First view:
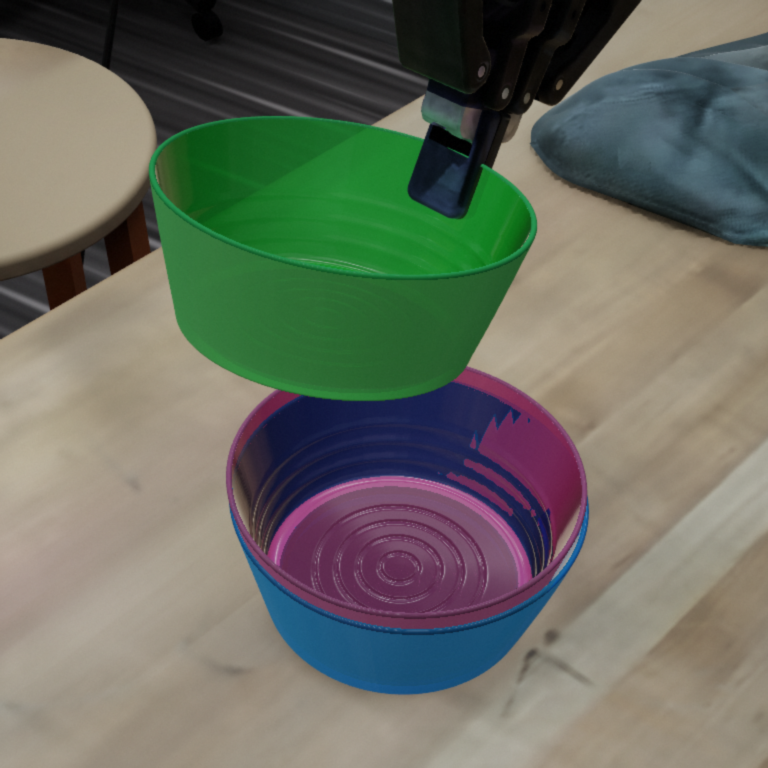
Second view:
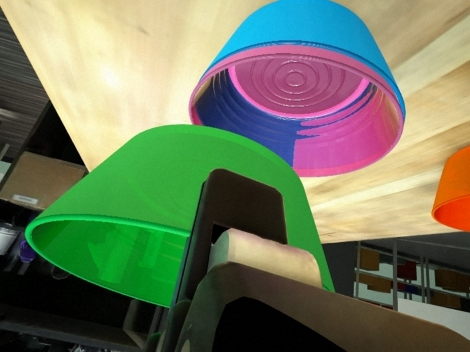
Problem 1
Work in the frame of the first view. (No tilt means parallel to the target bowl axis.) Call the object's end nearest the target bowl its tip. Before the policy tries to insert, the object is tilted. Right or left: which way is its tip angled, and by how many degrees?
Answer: Left, 6 degrees
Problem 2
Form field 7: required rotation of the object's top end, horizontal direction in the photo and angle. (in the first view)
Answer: Left, 6°
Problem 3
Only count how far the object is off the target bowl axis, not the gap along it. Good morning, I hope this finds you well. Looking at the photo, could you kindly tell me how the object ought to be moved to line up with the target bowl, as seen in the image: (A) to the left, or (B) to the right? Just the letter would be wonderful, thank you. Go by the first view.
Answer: B
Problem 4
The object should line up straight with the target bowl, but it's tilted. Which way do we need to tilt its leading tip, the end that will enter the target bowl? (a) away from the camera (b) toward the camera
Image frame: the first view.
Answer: a
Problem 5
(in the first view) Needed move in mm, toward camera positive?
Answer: 17.5 mm
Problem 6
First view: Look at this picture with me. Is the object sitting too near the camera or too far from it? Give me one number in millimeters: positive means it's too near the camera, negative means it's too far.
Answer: -17.5 mm
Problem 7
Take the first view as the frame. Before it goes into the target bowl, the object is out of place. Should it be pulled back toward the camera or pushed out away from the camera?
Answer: Pulled back
